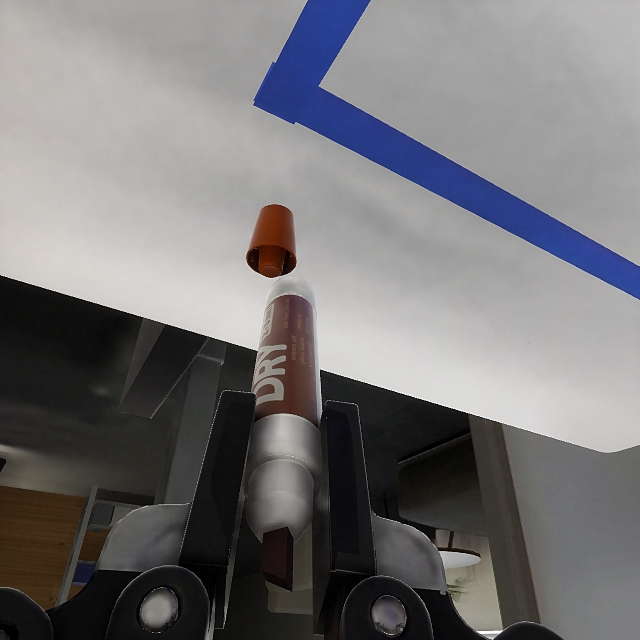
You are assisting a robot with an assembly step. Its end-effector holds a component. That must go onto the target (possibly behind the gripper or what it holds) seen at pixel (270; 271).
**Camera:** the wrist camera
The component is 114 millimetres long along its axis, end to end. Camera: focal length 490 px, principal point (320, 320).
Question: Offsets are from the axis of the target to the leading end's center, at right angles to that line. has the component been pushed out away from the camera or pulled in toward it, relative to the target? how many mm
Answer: pushed out away from the camera, 1 mm

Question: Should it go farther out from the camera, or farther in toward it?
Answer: Farther in toward the camera, 1 mm.

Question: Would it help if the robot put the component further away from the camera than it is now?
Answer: No

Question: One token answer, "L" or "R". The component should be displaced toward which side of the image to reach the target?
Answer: L

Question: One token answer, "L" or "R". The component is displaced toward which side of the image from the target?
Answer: R

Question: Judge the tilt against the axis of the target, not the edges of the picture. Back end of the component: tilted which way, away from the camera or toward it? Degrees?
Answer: Toward the camera, 31°

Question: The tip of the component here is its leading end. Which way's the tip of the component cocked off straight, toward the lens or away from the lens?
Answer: Away

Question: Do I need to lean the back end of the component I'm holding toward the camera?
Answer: No.
